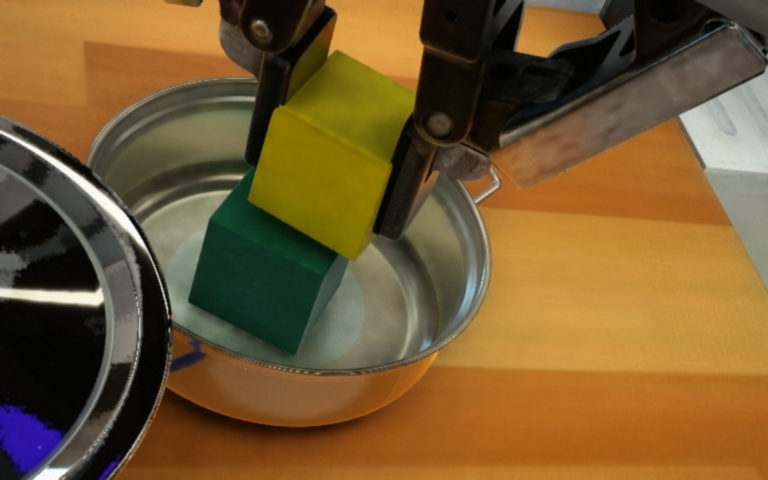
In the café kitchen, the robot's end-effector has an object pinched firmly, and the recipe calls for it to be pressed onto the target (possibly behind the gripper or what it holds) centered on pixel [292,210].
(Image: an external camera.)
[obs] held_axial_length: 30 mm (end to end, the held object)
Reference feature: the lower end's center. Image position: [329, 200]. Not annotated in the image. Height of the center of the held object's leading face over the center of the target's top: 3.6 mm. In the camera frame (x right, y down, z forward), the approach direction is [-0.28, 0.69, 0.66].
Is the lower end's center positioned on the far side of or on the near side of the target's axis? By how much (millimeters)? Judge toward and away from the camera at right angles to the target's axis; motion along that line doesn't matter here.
far side, 3.5 mm

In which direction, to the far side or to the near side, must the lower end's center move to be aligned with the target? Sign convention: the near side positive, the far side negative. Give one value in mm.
3.5

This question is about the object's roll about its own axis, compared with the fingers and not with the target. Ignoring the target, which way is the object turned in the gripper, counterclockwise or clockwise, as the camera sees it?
It's turned clockwise in the gripper.

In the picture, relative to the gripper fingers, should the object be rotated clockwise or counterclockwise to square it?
It should be rotated counterclockwise.

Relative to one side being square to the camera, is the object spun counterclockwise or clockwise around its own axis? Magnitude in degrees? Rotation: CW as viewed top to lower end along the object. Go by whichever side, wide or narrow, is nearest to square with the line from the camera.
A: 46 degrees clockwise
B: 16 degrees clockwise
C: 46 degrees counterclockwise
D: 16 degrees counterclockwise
B

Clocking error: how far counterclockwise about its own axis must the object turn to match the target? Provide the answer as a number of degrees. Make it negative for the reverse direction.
6

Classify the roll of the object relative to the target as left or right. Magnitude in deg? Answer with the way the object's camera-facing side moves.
left, 6 degrees

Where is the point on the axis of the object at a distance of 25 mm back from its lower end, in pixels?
[357, 120]

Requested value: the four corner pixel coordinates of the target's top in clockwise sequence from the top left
[262, 151], [371, 204], [325, 276], [208, 218]

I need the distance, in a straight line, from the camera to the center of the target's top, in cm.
29.3 cm

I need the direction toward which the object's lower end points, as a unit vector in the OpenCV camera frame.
[-0.28, 0.70, 0.66]

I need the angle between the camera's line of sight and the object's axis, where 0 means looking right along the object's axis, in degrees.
50 degrees

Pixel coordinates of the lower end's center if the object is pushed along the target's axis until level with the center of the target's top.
[325, 211]

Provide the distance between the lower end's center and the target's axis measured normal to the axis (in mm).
8.2 mm
